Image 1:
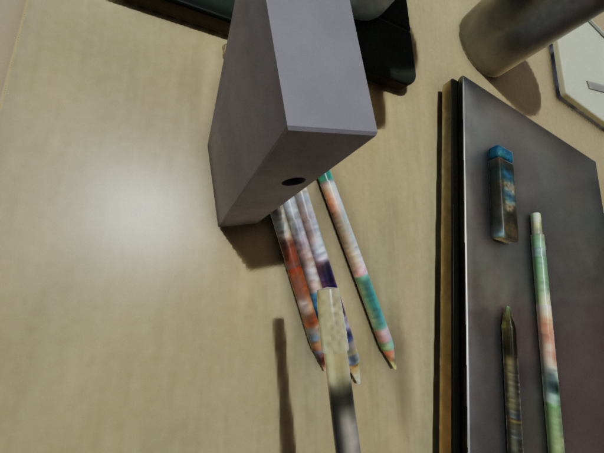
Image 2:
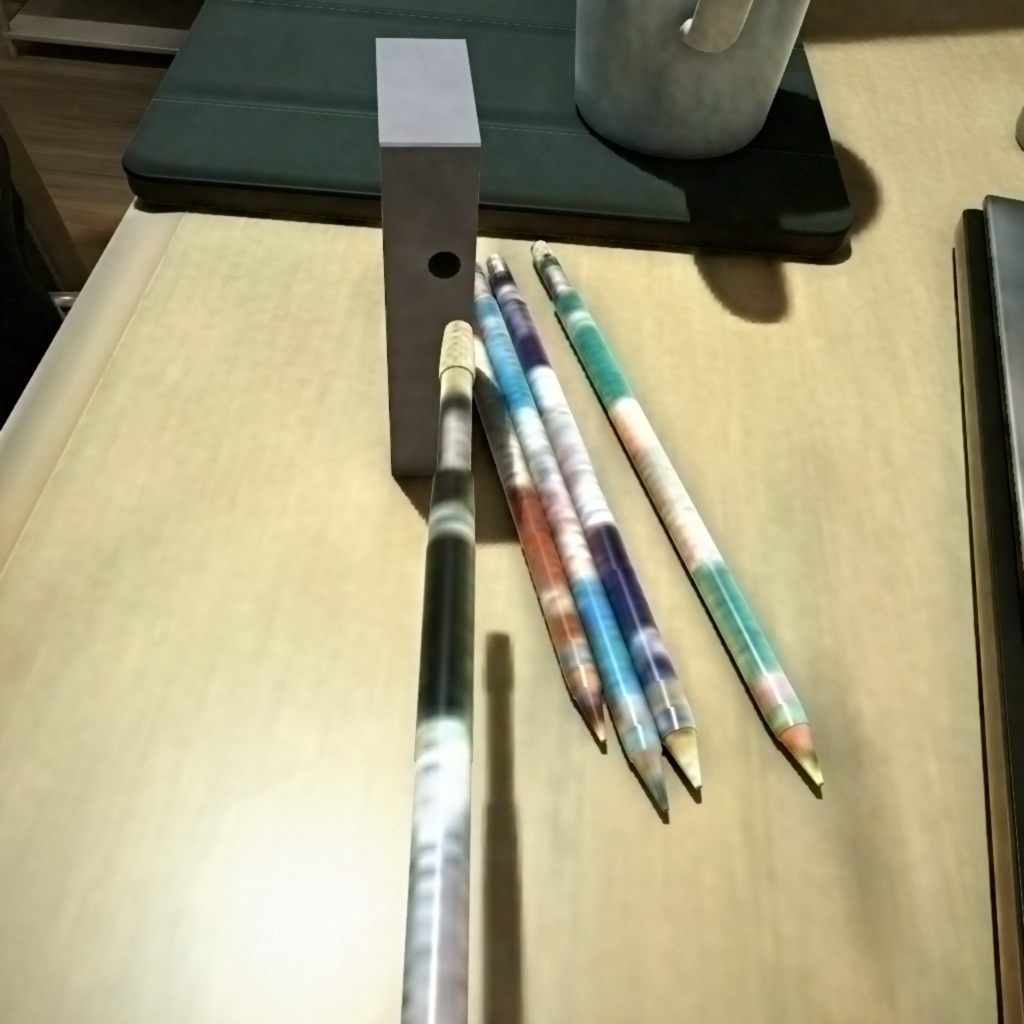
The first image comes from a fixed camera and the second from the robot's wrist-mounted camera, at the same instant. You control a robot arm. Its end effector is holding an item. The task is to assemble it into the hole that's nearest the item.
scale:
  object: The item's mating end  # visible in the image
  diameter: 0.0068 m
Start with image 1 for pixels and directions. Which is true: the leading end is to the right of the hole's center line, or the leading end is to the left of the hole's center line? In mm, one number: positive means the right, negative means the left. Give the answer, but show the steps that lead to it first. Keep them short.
Leading end at (327, 287), hole at (293, 181)
Gap along the axis ≈ 31.0 mm
Pushed straight in, it lands at (307, 172)
Its miss has a component of 14.8 px to the right
Scale that way ≈ 3.51 px/mm
Offset = 14.8 / 3.51 = 4.2 mm
So: 4.2
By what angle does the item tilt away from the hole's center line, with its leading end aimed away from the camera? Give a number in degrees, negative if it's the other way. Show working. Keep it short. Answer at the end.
If it were straight, the item would be seen about 97° from end-on
It's seen about 91° from end-on
Its tail end leans 97 - 91 = 6° nearer to the camera, so its leading end points further from the camera
So: 6
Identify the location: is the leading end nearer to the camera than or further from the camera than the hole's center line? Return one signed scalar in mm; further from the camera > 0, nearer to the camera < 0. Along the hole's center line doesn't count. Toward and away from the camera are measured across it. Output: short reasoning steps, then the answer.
Image 1: leading end at (327, 287), hole at (293, 181)
Image 2: leading end at (458, 330), hole at (444, 265)
Let g be the gap along the axis, d the offset away from image 1's camera, and s the offset to the right in image 1
s ≈ 4.2 mm
In image 1 it looks 27.9 mm out along the axis: 0.96 g + 0.28 d - 0.01 s = 27.9
In image 2 it looks 12.7 mm out along the axis: 0.6 g + 0.74 d - 0.3 s = 12.7
Solving: g = 30.9 mm, d = -6.2 mm
So: -6.2
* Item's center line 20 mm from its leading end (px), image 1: (337, 370)
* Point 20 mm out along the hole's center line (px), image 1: (304, 248)
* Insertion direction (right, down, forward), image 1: [-0.17, -0.98, 0.12]
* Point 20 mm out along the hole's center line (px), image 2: (449, 323)
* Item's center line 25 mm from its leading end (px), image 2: (455, 413)
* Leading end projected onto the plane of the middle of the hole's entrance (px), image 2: (449, 236)
